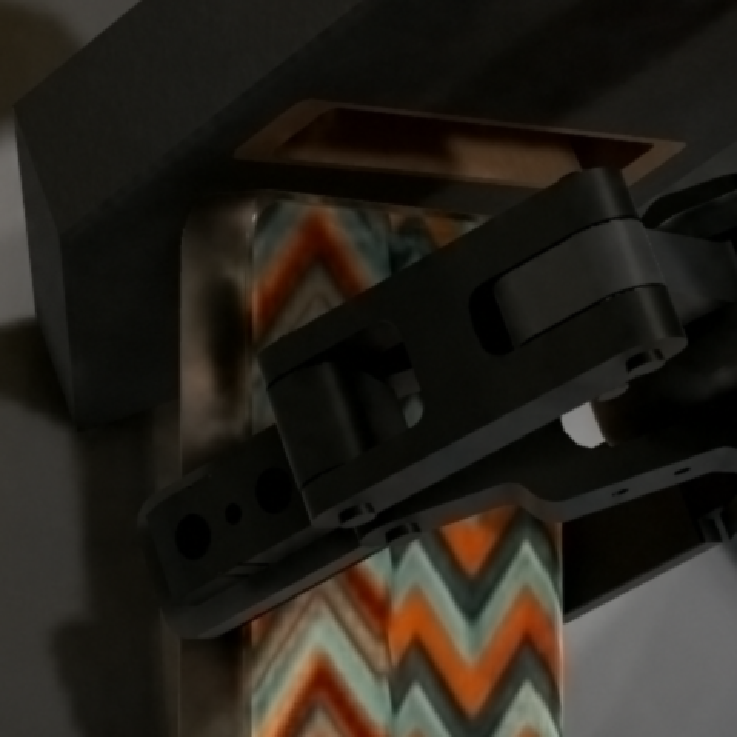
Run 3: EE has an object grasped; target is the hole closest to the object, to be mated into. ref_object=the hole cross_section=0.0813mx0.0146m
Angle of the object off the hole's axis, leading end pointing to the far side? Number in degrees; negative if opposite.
-15

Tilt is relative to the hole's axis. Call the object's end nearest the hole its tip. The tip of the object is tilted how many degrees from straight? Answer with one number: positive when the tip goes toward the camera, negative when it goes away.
+15°

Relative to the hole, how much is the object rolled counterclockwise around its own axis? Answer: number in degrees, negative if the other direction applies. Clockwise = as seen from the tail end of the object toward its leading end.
-3

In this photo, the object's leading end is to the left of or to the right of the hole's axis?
left

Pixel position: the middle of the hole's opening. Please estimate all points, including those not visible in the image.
(471, 150)

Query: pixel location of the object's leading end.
(379, 207)

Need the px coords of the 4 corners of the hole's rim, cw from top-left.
(265, 156), (331, 106), (658, 144), (594, 188)

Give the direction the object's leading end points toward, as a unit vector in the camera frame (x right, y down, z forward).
[0.00, -0.99, 0.11]

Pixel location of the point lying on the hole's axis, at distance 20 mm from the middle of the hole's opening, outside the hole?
(517, 261)

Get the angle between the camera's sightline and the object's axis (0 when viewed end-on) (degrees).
85

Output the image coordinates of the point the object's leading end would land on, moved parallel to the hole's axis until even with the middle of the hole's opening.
(371, 187)
